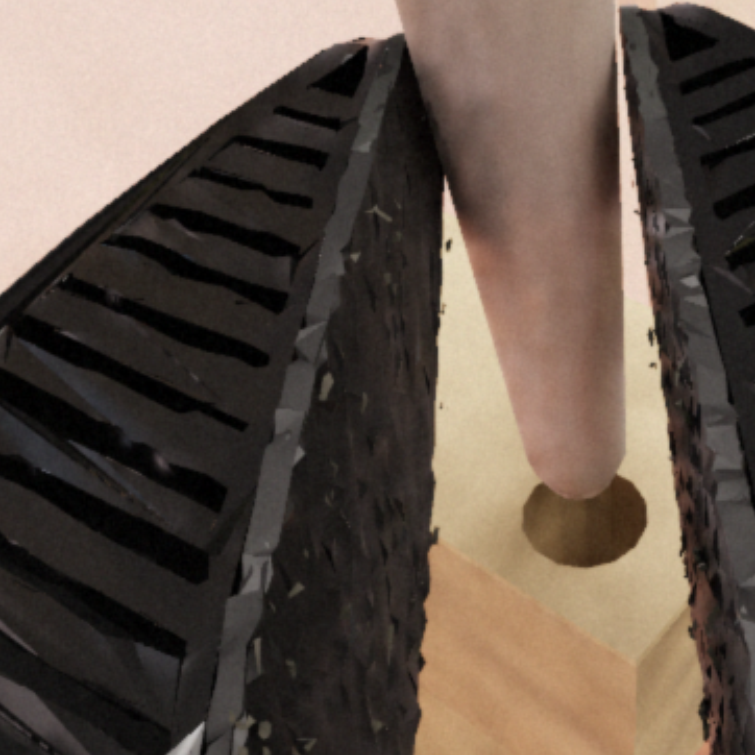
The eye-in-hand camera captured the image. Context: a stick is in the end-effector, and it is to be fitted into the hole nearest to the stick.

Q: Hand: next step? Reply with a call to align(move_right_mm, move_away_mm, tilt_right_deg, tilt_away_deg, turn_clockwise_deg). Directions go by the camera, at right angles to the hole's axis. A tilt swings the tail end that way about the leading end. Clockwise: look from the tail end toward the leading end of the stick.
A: align(0.2, -0.2, 3, 9, 0)

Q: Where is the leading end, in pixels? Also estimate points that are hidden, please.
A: (579, 469)

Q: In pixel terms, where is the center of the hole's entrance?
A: (584, 515)

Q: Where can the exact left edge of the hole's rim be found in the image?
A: (520, 519)

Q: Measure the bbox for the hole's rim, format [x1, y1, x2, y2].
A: [522, 467, 647, 567]

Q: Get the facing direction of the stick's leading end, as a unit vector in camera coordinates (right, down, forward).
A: [0.12, 0.65, 0.75]

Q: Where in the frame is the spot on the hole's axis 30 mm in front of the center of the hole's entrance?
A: (571, 278)

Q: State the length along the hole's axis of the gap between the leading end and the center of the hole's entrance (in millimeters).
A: 6.8

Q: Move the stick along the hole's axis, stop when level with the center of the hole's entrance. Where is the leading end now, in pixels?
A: (582, 514)

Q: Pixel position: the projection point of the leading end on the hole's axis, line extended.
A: (582, 471)
